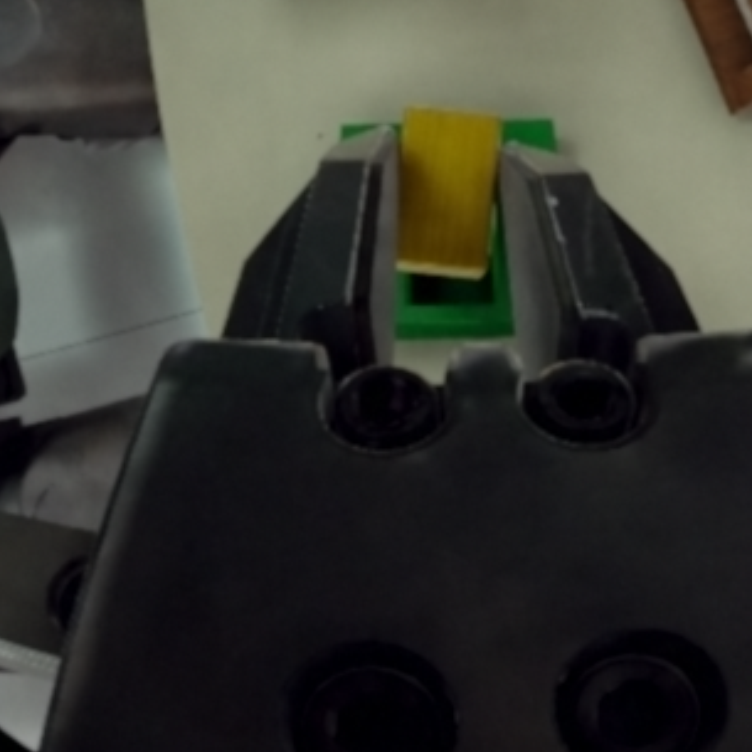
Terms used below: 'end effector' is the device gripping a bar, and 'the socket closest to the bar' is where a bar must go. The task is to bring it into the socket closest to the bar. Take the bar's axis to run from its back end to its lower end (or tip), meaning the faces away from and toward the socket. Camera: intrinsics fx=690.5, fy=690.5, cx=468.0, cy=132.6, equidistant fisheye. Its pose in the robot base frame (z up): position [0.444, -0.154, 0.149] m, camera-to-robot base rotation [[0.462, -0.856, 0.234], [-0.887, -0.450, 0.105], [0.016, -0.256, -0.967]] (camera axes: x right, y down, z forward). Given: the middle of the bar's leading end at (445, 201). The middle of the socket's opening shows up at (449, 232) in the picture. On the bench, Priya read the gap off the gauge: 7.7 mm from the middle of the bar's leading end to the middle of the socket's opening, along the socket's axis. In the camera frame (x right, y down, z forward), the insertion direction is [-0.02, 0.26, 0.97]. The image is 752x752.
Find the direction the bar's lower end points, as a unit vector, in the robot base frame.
[-0.02, 0.01, -1.00]

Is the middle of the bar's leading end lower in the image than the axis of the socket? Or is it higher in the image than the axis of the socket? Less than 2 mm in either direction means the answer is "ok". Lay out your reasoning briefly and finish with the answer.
Lower end at (445, 201), socket at (449, 232)
Gap along the axis ≈ 7.7 mm
Pushed straight in, it lands at (446, 208)
Its miss has a component of 24.2 px toward the top of the picture
Scale that way ≈ 5.24 px/mm
Offset = 24.2 / 5.24 = 4.6 mm
=> higher

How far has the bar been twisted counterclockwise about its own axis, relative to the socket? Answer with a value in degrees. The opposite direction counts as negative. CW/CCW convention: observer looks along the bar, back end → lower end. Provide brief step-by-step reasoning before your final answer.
Across its lower end, its midline runs from (400, 196) to (489, 206)
Matched to the socket, that would run from (400, 202) to (490, 200)
So it's rolled about 8° clockwise
=> -8

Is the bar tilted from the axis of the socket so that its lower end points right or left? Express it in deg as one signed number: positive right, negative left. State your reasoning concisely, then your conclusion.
Lower end at (445, 201)
10 mm back along its center line: (445, 191)
If it were straight, that would be at (444, 192)
The difference has a component of 1.0 px right
At about 6.08 px/mm, that's 1.0 / 6.08 = 0.2 mm
Its back end leans asin(0.2 / 10) = 1° that way, so its lower end points left
=> -1

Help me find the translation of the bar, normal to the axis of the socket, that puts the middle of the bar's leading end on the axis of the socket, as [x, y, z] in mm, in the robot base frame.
[-3.8, -2.8, 0.0]

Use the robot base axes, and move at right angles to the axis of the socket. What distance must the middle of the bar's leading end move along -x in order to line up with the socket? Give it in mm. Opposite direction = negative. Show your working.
Move right ≈ 0.7 mm, along [0.46, -0.89, 0.00]
Move toward the bottom of the picture ≈ 4.6 mm, along [-0.89, -0.46, 0.00]
x: 0.7 × 0.46 + 4.6 × -0.89 = -3.8 mm
=> 3.8

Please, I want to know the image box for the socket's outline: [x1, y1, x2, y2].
[401, 159, 499, 306]

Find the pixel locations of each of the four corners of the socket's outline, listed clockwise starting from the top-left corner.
(401, 162), (493, 159), (499, 304), (404, 306)

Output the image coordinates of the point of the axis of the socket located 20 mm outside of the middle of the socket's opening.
(448, 217)

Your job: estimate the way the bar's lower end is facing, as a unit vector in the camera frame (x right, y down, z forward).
[-0.03, 0.27, 0.96]

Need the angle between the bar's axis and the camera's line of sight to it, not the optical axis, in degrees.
10

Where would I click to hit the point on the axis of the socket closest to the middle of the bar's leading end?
(449, 227)
